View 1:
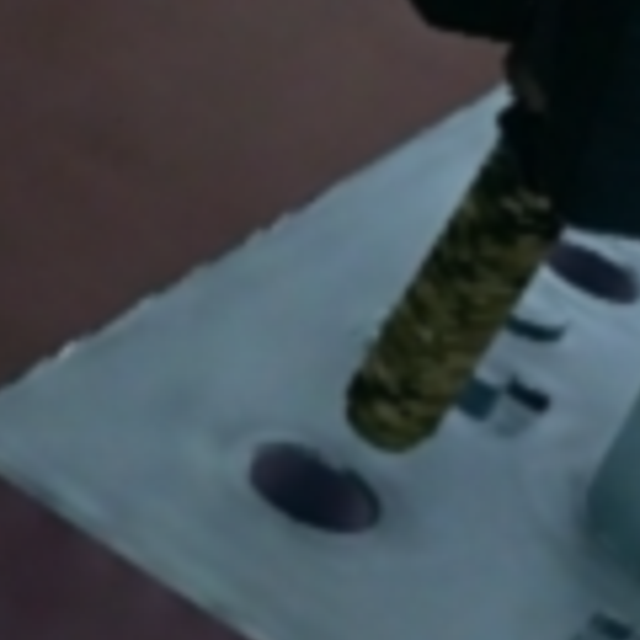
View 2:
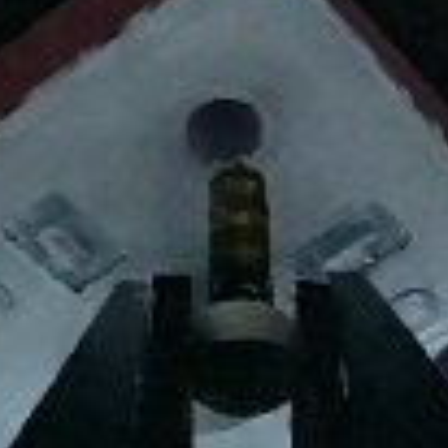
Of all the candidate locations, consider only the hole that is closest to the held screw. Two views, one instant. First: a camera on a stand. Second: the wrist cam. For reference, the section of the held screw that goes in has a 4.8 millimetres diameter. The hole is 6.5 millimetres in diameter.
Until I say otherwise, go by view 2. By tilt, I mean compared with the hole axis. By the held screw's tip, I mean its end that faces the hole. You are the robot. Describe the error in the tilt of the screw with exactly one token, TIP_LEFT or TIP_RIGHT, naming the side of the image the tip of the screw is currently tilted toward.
TIP_RIGHT
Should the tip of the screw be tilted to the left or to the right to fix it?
The tip should be tilted to the left.
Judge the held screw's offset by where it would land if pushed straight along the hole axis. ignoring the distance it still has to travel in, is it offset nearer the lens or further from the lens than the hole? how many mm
further from the lens, 2.8 mm
